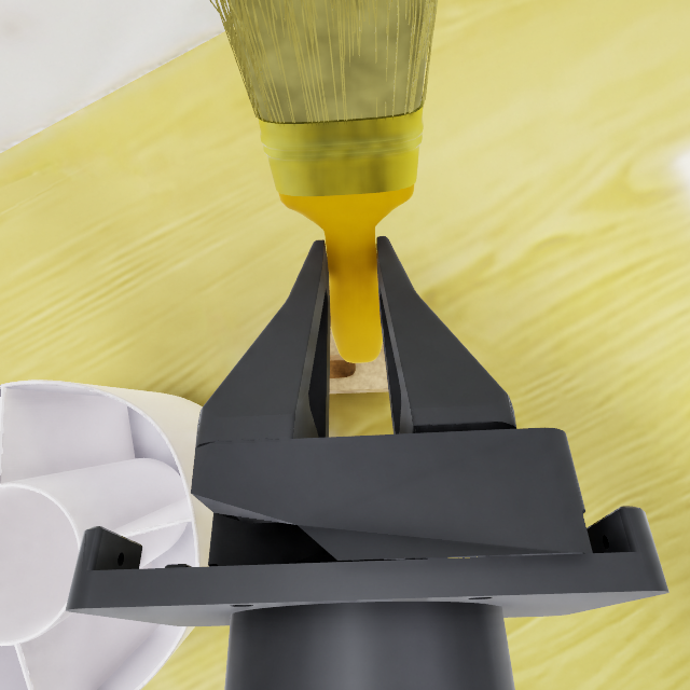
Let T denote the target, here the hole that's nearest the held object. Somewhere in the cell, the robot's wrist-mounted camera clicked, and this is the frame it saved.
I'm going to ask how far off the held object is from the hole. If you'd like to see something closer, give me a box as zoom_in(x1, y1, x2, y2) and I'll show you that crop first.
zoom_in(270, 250, 460, 440)
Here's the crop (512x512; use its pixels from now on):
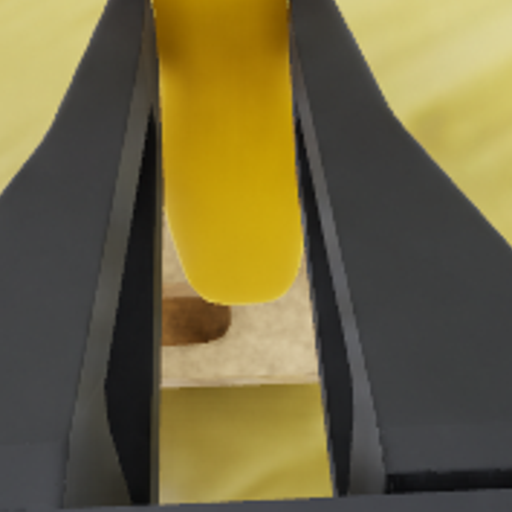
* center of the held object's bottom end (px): (244, 292)
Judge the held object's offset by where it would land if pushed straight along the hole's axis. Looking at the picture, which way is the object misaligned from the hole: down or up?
Up
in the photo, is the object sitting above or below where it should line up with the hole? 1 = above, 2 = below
1
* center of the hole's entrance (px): (171, 314)
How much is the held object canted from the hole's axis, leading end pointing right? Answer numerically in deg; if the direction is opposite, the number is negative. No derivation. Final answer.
1
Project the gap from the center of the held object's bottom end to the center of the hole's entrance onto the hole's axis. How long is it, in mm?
Can't tell exactly when looking along the axis: probably 12 to 39 mm. A side view would settle it.
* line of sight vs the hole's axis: 6°
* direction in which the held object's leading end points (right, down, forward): [0.06, 0.42, 0.90]
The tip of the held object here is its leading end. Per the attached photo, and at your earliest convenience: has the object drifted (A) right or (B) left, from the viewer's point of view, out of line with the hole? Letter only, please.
A
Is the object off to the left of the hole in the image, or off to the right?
It's off to the right.
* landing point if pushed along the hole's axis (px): (245, 306)
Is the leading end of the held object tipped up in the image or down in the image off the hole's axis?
down
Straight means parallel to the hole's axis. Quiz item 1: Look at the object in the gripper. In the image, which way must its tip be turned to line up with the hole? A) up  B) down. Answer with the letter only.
A
